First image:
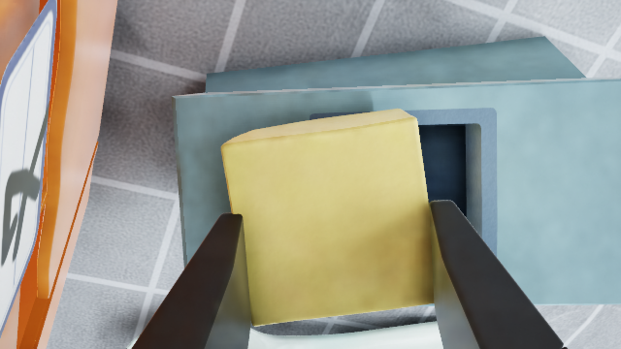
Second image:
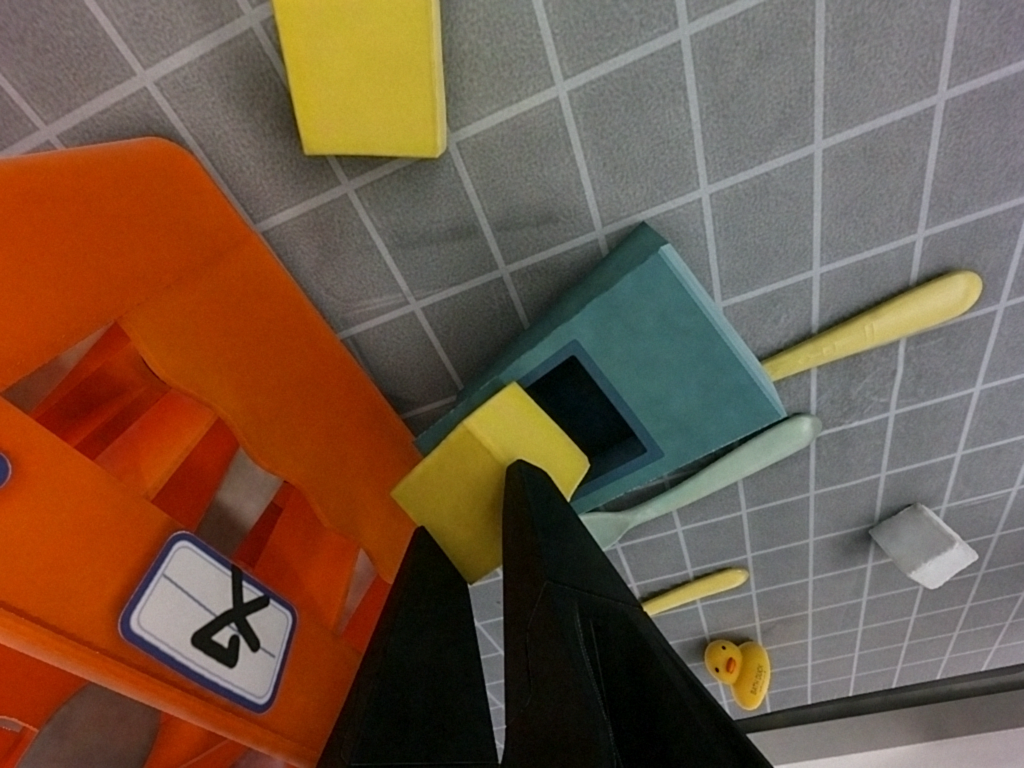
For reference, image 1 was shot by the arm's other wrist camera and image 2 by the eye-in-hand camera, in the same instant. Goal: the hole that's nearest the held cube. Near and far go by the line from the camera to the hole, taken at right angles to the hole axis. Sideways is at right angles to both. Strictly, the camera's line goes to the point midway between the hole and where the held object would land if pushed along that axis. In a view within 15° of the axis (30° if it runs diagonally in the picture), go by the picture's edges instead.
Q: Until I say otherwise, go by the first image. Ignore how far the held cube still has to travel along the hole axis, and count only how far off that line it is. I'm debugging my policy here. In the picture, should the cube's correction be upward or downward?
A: Downward
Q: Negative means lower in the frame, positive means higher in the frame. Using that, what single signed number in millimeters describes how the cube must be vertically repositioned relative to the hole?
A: -3 mm
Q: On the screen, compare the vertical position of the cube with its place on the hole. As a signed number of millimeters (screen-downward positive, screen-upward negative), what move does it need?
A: +3 mm
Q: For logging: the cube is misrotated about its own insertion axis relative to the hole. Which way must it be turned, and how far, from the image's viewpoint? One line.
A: clockwise 6 degrees
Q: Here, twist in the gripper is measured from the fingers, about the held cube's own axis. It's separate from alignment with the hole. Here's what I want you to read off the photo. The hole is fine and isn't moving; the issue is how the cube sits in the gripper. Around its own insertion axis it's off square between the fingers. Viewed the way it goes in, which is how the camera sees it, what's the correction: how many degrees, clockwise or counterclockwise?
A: 4 degrees clockwise
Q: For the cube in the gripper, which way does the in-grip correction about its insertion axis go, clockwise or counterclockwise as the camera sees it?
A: clockwise
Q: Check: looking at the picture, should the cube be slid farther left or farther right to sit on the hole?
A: Farther right
